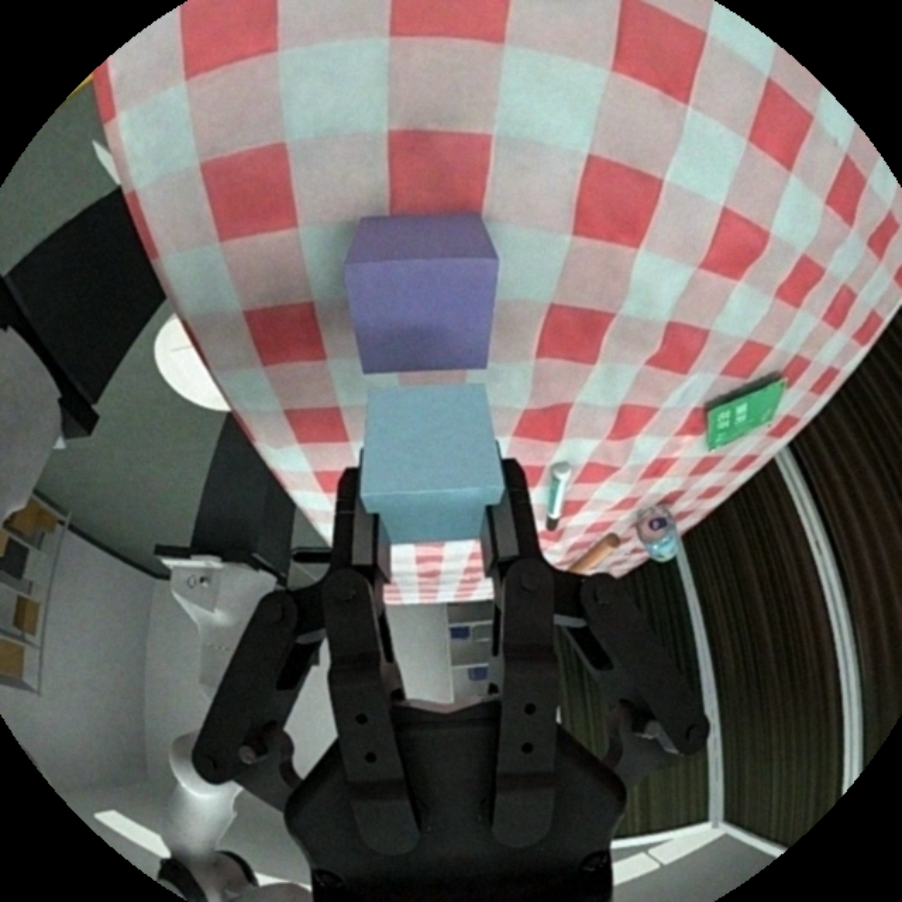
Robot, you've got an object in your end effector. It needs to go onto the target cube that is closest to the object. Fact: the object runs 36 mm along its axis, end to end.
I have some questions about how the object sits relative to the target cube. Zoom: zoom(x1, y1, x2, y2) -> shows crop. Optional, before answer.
zoom(190, 70, 640, 520)
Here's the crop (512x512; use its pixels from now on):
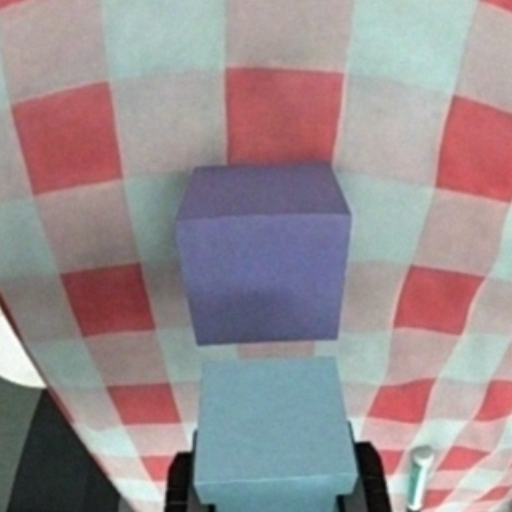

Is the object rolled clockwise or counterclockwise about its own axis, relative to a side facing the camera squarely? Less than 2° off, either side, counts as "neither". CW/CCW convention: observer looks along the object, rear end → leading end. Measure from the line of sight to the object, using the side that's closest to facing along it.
neither

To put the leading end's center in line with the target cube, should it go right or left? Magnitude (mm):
Left, 0.4 mm

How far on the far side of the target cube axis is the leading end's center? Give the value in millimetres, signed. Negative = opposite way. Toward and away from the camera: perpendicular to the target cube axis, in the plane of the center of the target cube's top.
17.6
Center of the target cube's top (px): (264, 286)
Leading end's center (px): (270, 400)
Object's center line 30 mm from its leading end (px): (276, 492)
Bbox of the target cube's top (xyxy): [171, 214, 354, 348]
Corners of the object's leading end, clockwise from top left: (202, 361), (335, 355), (324, 431), (218, 437)
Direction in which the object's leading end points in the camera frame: [-0.08, -0.82, 0.56]
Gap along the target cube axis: 31.8 mm
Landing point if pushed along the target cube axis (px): (267, 327)
